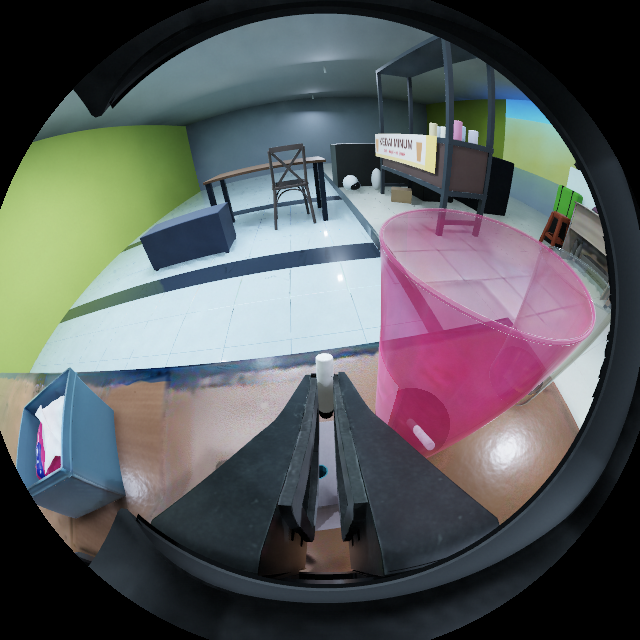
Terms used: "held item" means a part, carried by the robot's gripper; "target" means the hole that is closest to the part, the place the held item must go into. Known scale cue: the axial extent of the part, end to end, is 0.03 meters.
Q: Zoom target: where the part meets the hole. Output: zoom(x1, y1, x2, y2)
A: zoom(230, 310, 420, 500)
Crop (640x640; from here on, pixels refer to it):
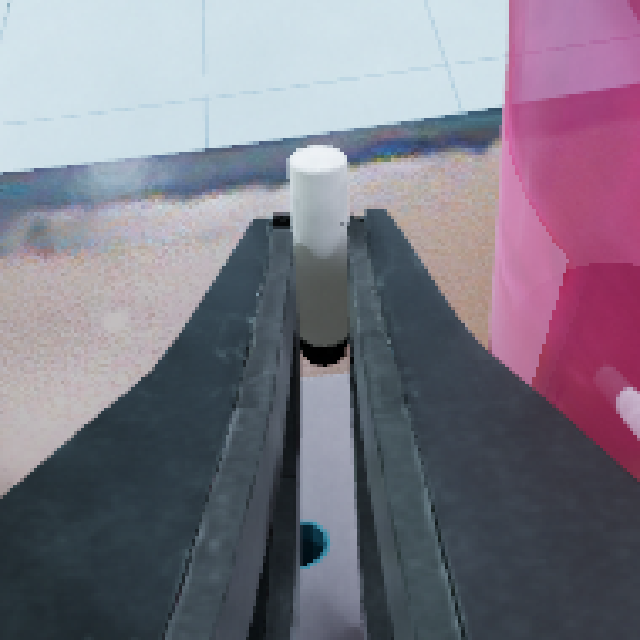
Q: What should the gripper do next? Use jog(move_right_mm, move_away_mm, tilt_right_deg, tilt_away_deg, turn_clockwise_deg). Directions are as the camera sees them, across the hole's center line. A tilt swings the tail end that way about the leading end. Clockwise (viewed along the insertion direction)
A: jog(-4.4, -6.1, 1, 1, 0)
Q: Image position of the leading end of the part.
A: (323, 361)
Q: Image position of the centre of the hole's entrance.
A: (299, 544)
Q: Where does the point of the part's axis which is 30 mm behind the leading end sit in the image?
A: (316, 158)
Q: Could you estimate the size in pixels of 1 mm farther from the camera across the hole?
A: 5.1
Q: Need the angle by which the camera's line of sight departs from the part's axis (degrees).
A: 48.3°
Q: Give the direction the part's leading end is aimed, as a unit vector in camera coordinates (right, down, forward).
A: [0.04, 0.95, 0.30]
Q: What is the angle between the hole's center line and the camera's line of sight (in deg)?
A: 36.5°
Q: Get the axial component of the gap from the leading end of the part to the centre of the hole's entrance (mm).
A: 32.2 mm
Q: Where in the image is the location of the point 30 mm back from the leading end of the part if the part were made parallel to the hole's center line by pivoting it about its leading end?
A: (318, 155)
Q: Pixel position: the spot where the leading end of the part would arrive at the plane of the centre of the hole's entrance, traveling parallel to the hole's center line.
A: (327, 513)
